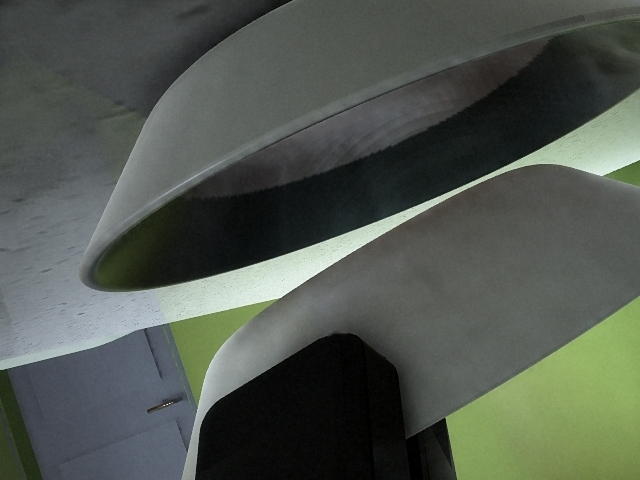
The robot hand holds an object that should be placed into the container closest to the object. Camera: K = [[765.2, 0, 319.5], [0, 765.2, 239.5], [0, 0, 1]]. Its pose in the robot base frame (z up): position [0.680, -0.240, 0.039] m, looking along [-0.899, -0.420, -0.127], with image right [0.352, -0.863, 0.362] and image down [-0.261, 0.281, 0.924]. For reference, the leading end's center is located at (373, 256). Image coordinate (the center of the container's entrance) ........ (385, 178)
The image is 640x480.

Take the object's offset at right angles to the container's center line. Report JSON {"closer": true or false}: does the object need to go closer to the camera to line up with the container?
{"closer": true}
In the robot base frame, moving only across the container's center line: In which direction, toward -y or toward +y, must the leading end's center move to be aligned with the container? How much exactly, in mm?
-y, 3 mm
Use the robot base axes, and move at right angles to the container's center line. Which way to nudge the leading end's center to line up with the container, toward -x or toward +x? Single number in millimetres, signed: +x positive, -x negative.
7
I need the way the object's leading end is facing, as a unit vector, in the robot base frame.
[-0.07, 0.13, -0.99]
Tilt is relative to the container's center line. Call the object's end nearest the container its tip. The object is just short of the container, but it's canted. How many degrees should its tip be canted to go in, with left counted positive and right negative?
-9°
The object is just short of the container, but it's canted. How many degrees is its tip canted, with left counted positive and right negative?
+9°
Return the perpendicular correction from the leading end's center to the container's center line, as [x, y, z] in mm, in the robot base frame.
[7.3, -2.7, 0.0]
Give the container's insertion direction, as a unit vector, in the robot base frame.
[0.00, 0.00, -1.00]
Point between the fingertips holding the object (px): (324, 399)
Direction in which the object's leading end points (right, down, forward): [-0.50, -0.86, 0.13]
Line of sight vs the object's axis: 86 degrees
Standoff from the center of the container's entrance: 10 mm
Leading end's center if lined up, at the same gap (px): (410, 238)
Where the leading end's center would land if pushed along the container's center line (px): (350, 198)
